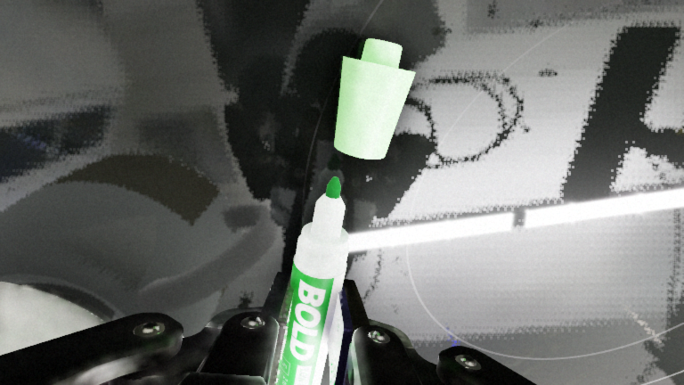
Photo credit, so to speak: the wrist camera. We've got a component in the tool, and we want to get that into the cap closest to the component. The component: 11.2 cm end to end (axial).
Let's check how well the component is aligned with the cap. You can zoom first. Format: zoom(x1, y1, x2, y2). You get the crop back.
zoom(260, 90, 410, 240)
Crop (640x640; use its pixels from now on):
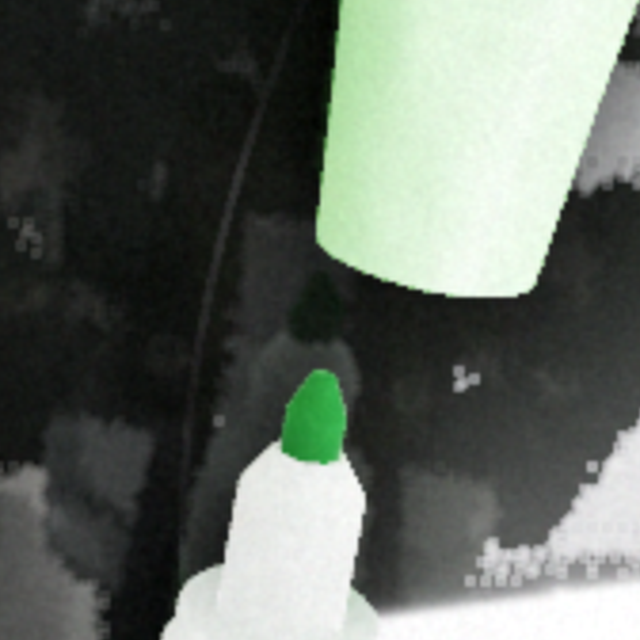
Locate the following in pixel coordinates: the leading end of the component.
x=324, y=372
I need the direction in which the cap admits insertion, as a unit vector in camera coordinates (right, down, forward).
[0.19, -0.88, -0.42]
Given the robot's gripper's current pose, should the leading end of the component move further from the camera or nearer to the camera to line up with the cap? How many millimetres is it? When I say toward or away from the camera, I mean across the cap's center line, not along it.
further, 2.1 mm
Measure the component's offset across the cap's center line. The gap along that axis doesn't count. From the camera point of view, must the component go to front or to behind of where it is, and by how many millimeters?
To behind, 2.1 mm
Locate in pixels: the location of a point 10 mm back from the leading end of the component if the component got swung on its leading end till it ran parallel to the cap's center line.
x=298, y=497
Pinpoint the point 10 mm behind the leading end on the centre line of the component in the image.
x=300, y=501
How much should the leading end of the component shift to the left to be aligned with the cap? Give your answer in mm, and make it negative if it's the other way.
-5.1
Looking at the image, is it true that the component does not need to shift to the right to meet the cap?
No
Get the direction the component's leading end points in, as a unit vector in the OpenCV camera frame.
[0.18, -0.91, -0.36]
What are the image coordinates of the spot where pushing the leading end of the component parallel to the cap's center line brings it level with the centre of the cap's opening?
x=349, y=247
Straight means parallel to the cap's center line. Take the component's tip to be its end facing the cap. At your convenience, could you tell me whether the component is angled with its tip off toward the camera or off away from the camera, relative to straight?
Away
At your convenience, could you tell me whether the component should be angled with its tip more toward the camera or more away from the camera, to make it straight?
Toward
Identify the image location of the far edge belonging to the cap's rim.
x=429, y=229
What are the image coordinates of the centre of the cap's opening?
x=425, y=255
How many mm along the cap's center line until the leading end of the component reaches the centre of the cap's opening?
9.1 mm
